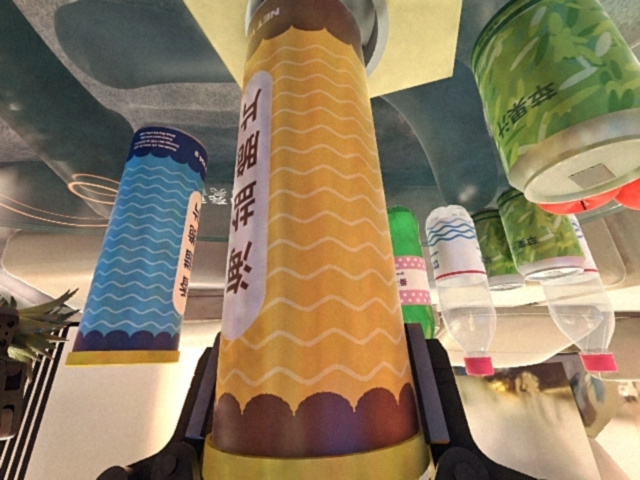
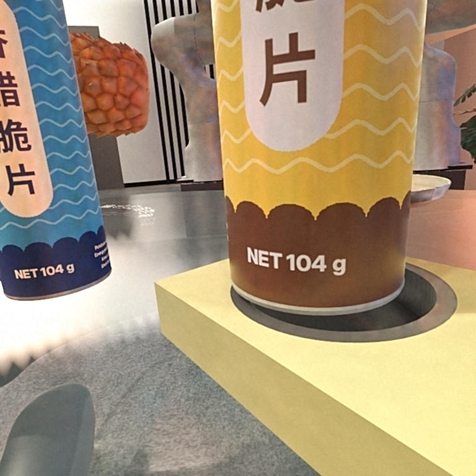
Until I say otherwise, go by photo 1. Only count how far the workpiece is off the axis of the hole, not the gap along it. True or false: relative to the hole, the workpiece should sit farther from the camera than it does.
False
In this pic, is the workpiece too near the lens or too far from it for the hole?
Too far
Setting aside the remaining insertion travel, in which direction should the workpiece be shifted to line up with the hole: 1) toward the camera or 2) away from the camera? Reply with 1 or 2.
1
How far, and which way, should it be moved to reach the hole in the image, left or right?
7.7 mm right
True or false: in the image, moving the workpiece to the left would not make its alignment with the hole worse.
False
